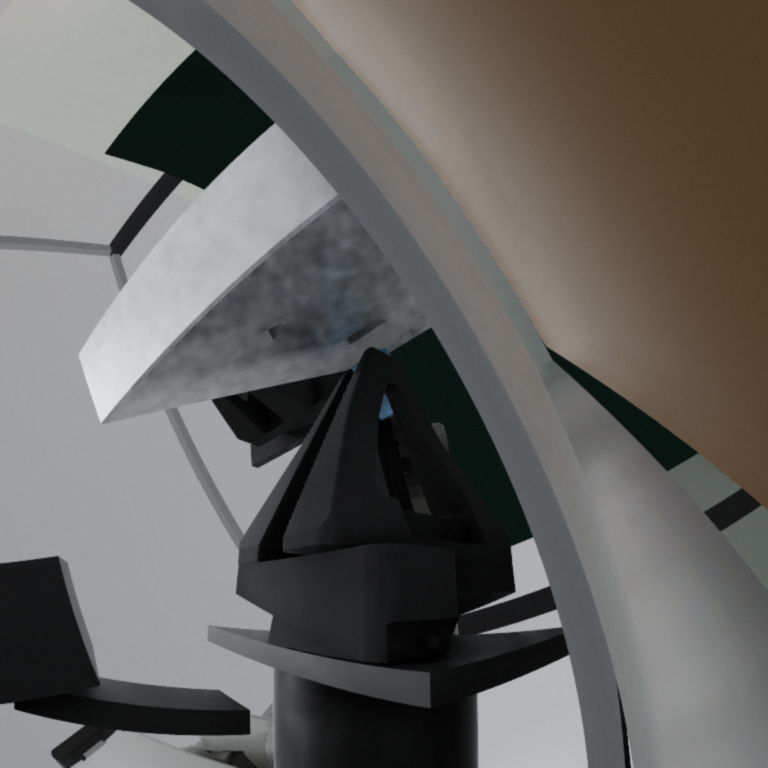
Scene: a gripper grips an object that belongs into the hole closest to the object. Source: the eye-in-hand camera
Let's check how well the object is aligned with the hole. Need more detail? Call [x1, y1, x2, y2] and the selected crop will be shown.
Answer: [320, 280, 440, 400]
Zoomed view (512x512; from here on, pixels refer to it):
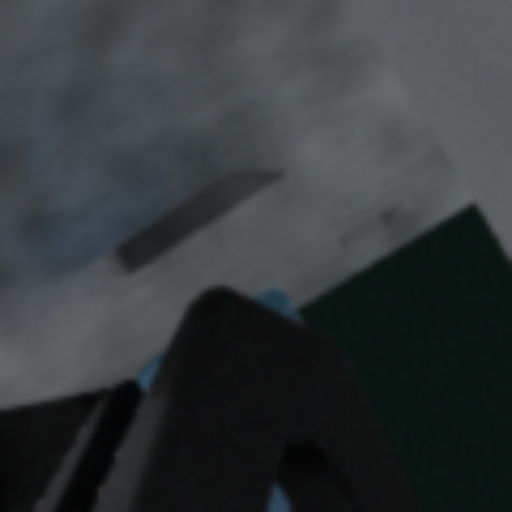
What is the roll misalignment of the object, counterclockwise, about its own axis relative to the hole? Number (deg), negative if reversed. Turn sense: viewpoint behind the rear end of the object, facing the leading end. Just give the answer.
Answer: 27
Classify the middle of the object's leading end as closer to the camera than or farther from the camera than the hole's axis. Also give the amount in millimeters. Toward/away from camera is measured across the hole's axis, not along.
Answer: farther, 0.6 mm
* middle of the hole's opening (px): (179, 225)
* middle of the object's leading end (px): (201, 327)
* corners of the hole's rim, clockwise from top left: (66, 280), (237, 168), (288, 172), (128, 276)
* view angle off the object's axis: 81°
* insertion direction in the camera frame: [-0.48, -0.88, 0.06]
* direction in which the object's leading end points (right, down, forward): [-0.48, -0.87, 0.08]
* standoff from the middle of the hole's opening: 9.0 mm
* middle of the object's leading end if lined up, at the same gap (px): (227, 312)
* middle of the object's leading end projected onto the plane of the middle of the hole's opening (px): (154, 240)
